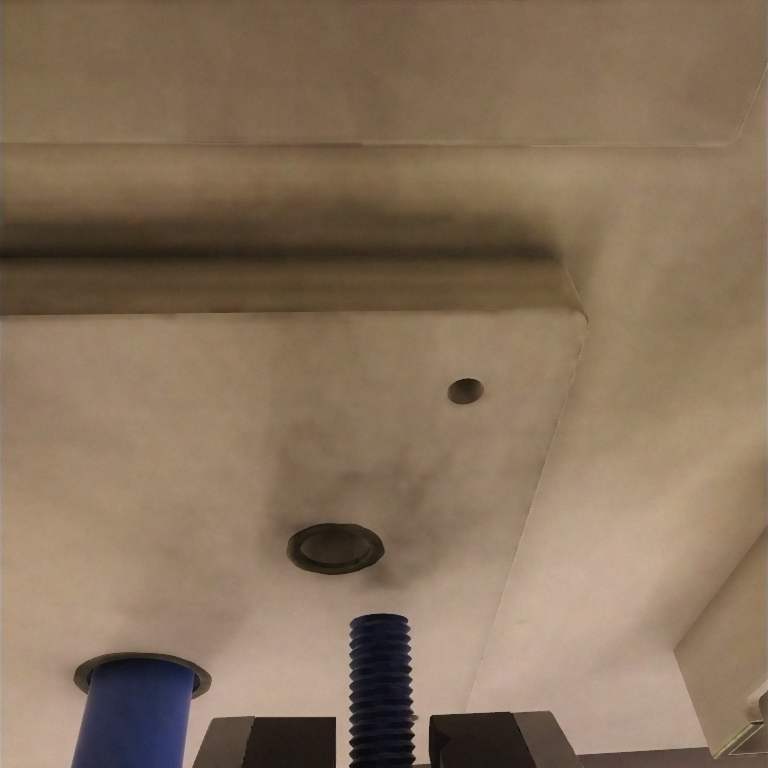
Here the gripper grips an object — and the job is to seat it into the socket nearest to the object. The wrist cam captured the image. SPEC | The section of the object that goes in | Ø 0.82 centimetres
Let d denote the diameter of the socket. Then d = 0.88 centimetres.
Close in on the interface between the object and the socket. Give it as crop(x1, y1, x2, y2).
crop(250, 448, 570, 768)
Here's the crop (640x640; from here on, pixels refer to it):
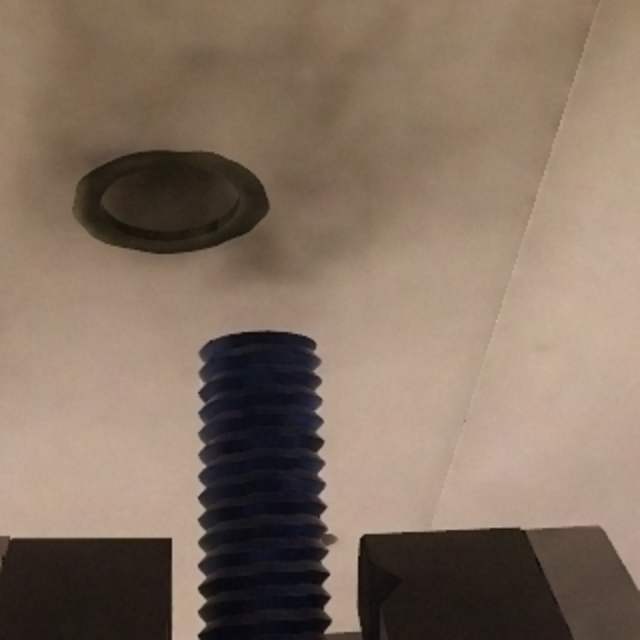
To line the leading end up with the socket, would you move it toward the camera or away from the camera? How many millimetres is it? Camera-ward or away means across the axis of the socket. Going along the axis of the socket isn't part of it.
Toward, 10.2 mm
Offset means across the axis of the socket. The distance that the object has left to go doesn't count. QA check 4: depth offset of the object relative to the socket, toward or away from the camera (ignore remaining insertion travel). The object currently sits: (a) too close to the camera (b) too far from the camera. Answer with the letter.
b
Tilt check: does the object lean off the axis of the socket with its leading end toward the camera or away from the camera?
Toward
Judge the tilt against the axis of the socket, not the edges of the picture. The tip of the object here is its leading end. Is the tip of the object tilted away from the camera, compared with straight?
No
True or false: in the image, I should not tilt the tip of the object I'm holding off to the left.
False
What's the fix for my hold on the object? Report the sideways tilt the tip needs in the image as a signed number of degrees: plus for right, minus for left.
-2°
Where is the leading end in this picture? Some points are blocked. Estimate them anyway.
(259, 347)
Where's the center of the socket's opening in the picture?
(170, 204)
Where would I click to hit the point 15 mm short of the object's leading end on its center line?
(266, 597)
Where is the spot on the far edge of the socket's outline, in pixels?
(173, 240)
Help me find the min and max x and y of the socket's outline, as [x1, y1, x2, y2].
[100, 165, 237, 240]
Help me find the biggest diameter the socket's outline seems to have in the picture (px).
138 px
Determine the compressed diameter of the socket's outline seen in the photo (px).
74 px
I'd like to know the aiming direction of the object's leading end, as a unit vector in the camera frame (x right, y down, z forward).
[-0.03, -0.83, 0.56]
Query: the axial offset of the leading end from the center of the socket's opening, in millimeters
5.1 mm
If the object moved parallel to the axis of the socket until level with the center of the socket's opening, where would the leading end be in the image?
(255, 278)
